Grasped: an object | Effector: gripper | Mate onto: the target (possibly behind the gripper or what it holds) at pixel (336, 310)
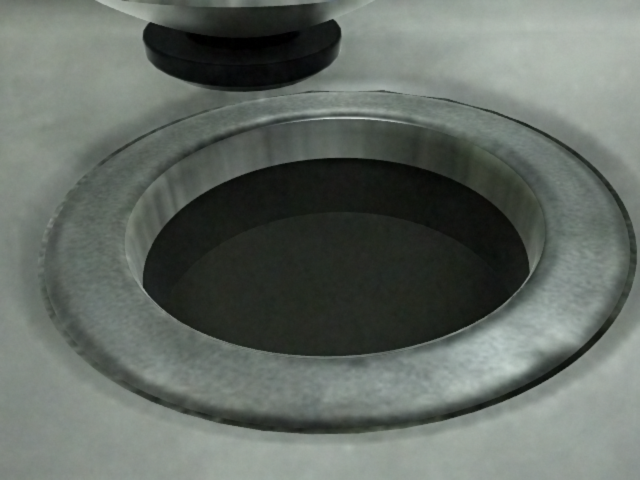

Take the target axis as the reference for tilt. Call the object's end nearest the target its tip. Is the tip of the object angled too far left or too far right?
Too far left

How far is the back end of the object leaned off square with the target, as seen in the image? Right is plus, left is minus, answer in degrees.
3°

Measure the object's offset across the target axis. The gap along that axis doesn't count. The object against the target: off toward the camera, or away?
away

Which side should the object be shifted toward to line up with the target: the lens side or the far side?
the lens side

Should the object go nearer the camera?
Yes

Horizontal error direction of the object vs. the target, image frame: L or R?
L
